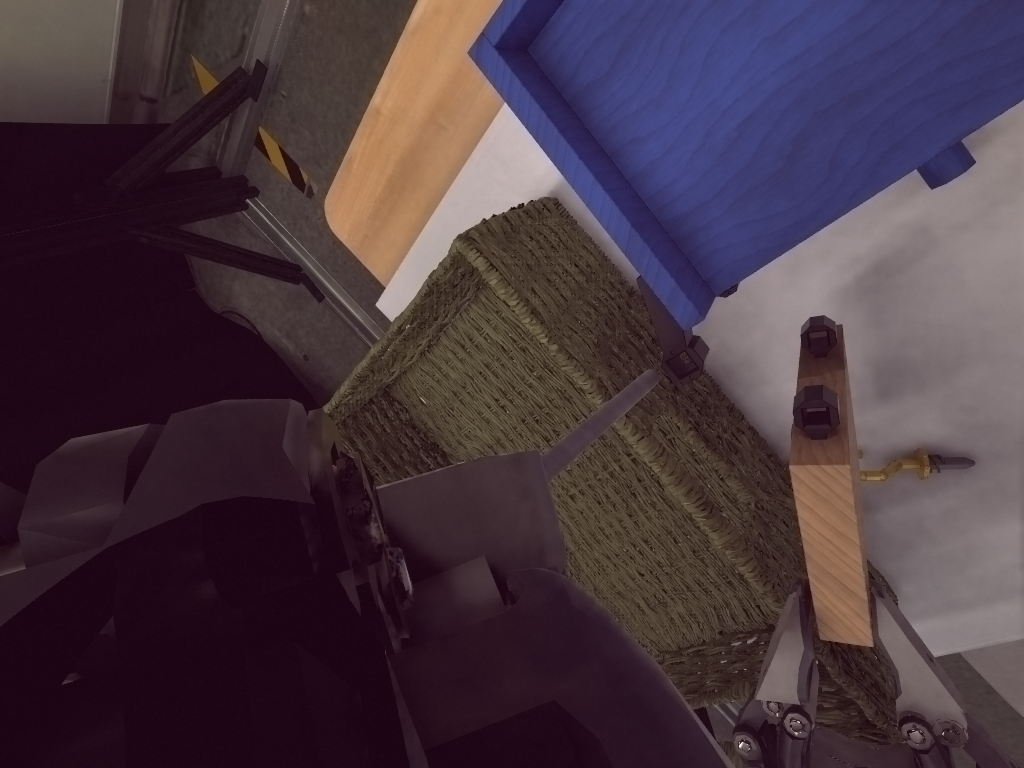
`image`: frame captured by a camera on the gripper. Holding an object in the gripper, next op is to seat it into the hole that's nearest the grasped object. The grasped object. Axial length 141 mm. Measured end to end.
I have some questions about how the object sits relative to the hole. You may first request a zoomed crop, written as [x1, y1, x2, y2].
[560, 300, 710, 450]
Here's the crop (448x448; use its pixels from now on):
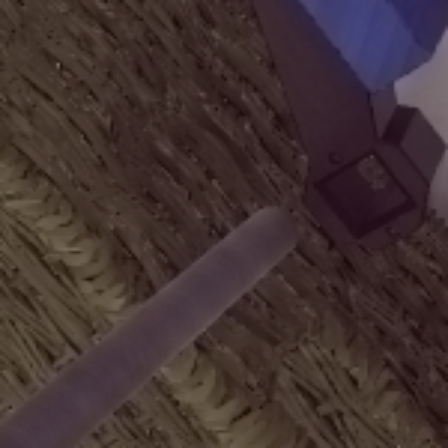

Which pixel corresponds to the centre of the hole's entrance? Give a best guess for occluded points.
(365, 194)

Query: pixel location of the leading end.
(284, 221)

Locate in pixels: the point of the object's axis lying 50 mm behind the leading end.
(106, 375)

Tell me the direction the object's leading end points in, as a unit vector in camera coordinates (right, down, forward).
[0.55, -0.31, 0.78]

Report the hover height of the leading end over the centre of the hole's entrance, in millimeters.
3.2 mm

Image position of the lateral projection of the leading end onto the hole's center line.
(359, 206)

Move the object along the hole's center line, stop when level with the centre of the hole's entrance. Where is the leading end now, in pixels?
(291, 210)

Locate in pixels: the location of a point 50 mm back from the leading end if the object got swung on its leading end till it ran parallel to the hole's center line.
(155, 446)

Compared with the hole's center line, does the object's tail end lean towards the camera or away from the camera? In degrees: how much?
towards, 5°

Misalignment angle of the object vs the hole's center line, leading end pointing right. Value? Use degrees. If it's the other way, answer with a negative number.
8

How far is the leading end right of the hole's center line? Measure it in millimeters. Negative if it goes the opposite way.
-6.7

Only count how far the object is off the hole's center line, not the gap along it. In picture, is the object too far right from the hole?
No

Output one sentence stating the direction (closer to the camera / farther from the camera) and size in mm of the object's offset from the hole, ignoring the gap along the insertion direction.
The object is 6.2 mm farther from the camera.

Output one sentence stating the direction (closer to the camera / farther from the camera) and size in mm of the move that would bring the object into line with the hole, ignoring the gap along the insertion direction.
Move it 6.2 mm closer to the camera.
